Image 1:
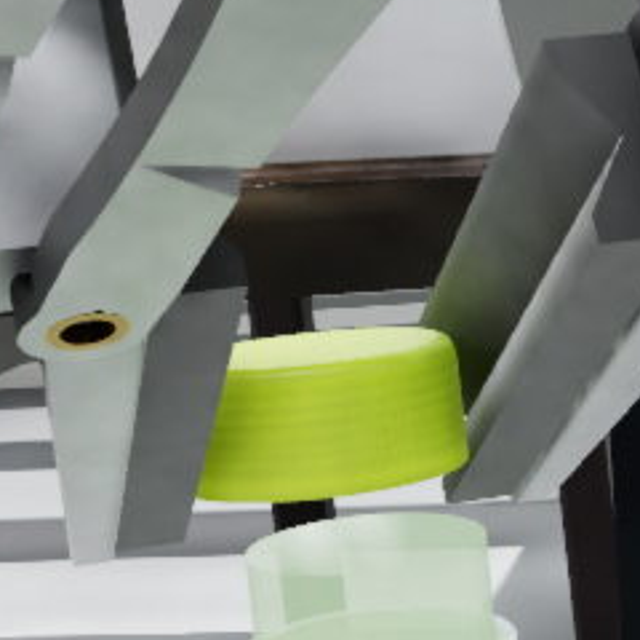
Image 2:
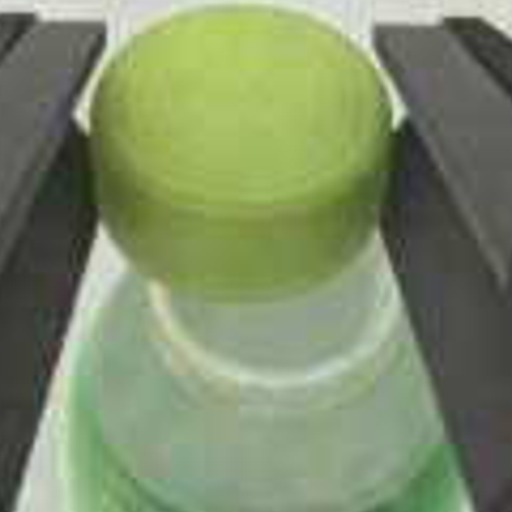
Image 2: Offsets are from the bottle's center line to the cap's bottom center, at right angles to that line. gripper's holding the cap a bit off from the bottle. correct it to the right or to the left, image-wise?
to the right

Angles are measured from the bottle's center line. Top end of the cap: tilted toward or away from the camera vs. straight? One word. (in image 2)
away

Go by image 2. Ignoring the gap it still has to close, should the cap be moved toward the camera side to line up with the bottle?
No

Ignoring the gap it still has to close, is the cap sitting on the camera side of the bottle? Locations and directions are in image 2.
Yes
